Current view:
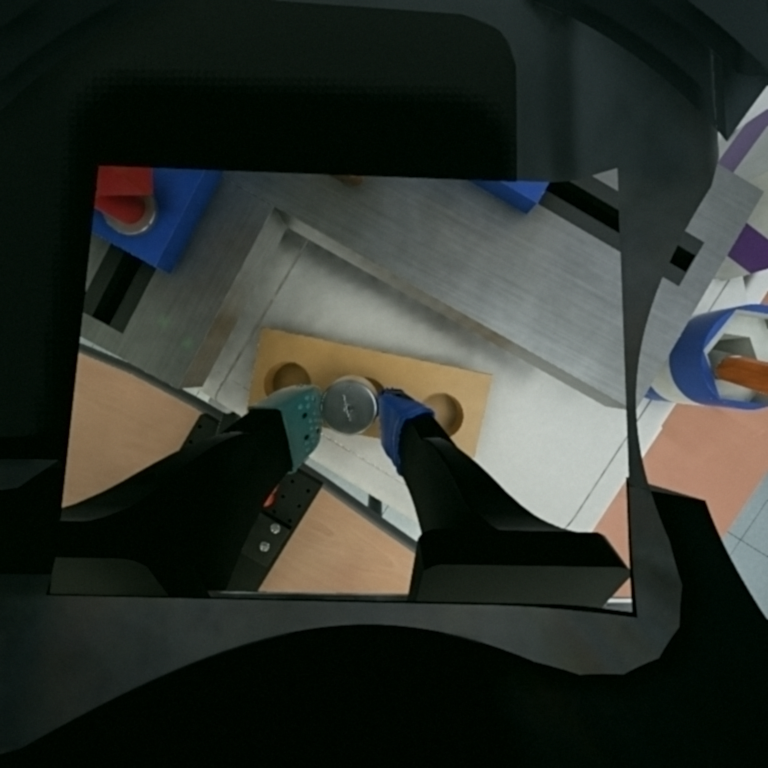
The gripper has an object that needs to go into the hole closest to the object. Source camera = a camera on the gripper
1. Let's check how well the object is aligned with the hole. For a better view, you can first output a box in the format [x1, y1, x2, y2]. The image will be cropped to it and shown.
[300, 320, 410, 430]
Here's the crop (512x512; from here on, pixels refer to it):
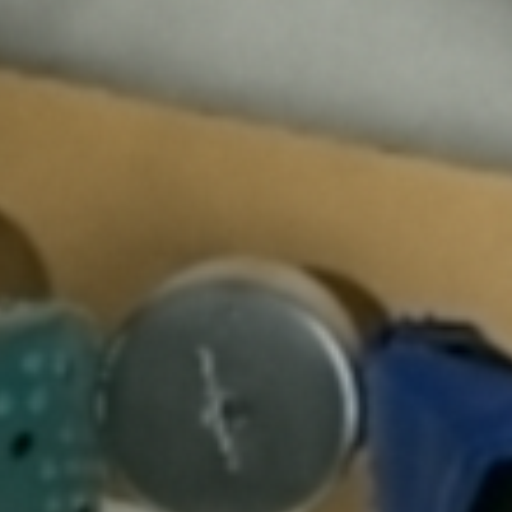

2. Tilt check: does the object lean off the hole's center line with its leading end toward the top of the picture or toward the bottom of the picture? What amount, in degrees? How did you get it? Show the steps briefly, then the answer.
Leading end at (244, 376)
20 mm back along its center line: (220, 425)
If it were straight, that would be at (219, 400)
The difference has a component of 26.0 px toward the bottom of the picture
At about 11.56 px/mm, that's 26.0 / 11.56 = 2.2 mm
Its tail end leans asin(2.2 / 20) = 6° that way, so its leading end points toward the top of the picture
Final answer: Up, 6°

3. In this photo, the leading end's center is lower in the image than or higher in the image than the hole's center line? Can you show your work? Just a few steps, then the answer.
Leading end at (244, 376), hole at (299, 375)
Gap along the axis ≈ 18.7 mm
Pushed straight in, it lands at (261, 359)
Its miss has a component of 15.9 px toward the top of the picture
Scale that way ≈ 8.55 px/mm
Offset = 15.9 / 8.55 = 1.9 mm
Final answer: Higher

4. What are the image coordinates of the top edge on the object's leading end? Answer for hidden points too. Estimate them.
(242, 256)

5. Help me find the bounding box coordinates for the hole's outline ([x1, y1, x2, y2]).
[189, 265, 409, 484]

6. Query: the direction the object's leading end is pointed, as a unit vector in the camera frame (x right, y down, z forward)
[-0.01, -0.15, 0.99]
